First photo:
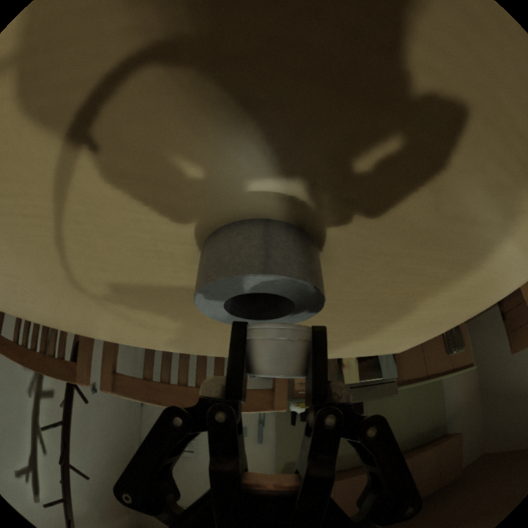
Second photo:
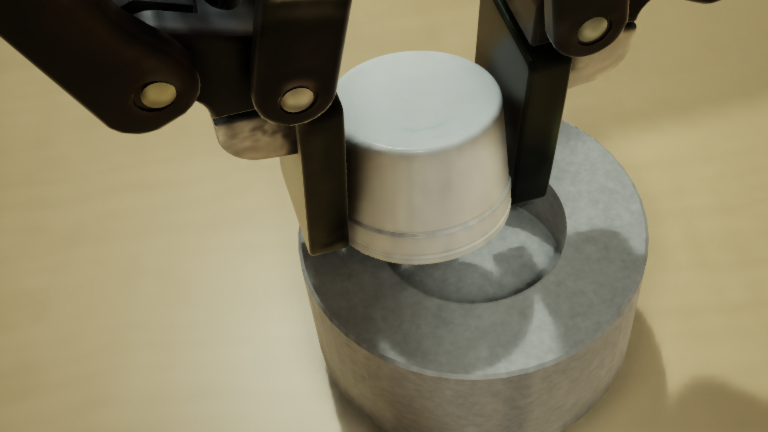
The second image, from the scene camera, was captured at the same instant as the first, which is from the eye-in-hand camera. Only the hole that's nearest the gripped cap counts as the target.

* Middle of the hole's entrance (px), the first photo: (259, 308)
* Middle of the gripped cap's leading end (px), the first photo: (279, 328)
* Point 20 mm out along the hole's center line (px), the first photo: (259, 347)
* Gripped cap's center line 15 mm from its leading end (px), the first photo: (277, 358)
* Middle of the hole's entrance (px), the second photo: (470, 223)
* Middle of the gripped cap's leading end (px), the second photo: (419, 202)
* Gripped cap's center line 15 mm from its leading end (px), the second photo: (415, 135)
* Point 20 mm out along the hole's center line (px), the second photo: (470, 154)
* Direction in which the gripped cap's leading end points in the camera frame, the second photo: [0.07, 0.75, 0.66]
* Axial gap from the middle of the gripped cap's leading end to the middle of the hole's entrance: 10 mm
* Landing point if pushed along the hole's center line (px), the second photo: (422, 236)
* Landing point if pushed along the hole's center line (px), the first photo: (278, 308)
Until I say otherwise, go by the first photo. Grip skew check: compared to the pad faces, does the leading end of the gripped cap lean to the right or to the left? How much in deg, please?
0°
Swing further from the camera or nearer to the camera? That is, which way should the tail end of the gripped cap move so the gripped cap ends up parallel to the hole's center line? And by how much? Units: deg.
Nearer, 10°
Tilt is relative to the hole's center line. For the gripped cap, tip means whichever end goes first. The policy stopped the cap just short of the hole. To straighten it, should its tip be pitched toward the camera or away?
Its tip should be pitched away from the camera.
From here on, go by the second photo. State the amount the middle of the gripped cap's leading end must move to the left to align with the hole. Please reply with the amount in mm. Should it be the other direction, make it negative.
-9
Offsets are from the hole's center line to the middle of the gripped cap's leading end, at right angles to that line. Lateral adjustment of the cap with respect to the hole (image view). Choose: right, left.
Right
